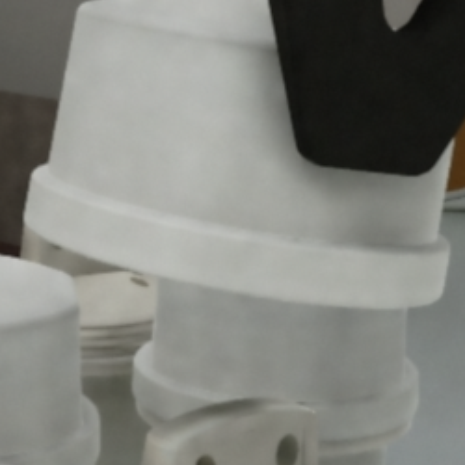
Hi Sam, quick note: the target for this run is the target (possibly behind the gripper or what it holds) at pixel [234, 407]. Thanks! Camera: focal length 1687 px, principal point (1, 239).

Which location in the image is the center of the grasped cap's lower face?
(229, 254)
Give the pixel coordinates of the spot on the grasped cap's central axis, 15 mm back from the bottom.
(251, 132)
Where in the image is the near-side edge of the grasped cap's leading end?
(229, 293)
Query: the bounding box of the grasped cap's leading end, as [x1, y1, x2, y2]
[24, 208, 439, 309]
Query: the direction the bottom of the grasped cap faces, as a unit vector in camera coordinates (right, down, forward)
[-0.15, 0.97, 0.18]
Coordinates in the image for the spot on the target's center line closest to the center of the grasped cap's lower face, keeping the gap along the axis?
(241, 249)
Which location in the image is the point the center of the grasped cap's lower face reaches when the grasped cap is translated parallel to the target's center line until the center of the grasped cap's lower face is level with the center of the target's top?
(223, 413)
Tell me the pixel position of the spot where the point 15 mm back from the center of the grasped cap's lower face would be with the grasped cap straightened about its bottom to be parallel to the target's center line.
(234, 131)
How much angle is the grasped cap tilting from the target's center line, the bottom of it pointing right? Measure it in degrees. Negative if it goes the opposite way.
-8
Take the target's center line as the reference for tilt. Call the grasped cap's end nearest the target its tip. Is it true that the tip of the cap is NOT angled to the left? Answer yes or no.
no
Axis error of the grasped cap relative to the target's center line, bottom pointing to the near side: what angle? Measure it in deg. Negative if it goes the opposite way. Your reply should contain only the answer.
4
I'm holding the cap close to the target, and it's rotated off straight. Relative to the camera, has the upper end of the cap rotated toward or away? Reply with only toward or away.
away
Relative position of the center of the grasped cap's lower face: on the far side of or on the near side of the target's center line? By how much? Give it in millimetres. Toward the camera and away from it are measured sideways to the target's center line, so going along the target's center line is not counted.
3 mm to the near side
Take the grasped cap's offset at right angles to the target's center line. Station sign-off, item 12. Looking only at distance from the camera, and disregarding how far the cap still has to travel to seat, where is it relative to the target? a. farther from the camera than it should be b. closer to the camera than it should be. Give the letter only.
b
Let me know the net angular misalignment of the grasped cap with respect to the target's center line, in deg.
9
